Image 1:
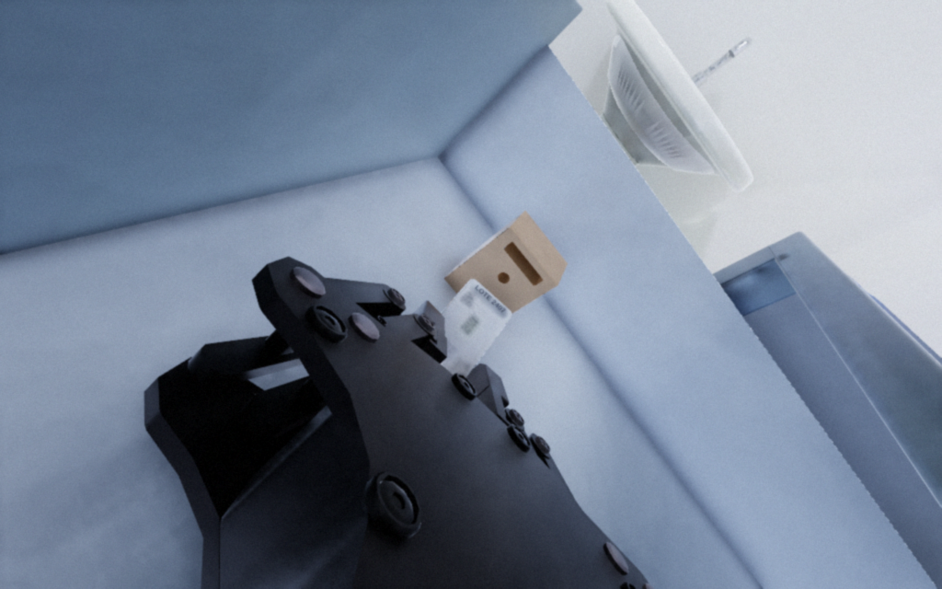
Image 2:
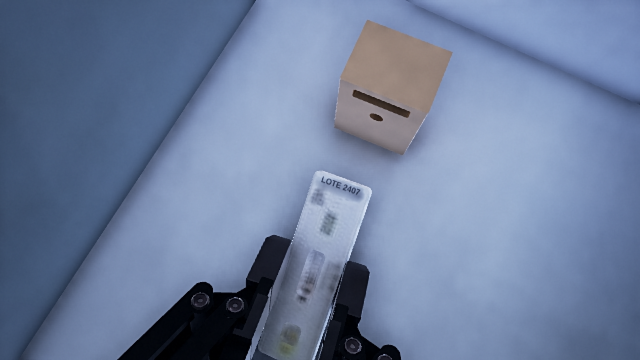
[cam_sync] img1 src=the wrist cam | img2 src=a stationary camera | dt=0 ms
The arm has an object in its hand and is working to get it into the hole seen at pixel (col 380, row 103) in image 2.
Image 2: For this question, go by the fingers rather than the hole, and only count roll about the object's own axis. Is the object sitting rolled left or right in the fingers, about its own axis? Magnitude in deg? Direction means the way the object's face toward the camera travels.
11° left
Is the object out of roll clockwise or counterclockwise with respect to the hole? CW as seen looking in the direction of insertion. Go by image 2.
counterclockwise
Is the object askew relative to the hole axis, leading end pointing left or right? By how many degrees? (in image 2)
5° left
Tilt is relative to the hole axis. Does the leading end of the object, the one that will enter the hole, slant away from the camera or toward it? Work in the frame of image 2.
toward
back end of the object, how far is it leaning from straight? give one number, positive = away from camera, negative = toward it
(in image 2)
+22°
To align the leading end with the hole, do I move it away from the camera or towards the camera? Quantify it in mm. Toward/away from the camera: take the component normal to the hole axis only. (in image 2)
5.1 mm towards
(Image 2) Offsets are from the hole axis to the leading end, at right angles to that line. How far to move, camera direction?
5.1 mm toward the camera.
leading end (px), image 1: (491, 297)
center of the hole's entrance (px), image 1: (523, 264)
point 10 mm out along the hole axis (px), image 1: (516, 273)
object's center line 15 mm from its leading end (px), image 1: (468, 325)
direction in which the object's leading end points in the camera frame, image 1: [0.55, -0.64, 0.55]
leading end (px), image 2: (344, 178)
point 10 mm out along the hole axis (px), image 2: (370, 128)
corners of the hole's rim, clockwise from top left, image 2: (353, 89), (410, 111), (407, 118), (352, 96)
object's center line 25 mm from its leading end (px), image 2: (321, 248)
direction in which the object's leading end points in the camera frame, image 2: [0.31, -0.94, -0.11]
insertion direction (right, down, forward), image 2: [0.40, -0.88, 0.26]
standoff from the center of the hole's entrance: 28.1 mm
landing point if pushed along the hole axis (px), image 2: (375, 108)
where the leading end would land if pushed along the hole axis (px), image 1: (512, 267)
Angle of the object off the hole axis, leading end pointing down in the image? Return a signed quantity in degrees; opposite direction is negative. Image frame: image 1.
-18
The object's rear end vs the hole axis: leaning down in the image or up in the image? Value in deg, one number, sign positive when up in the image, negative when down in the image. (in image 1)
-18
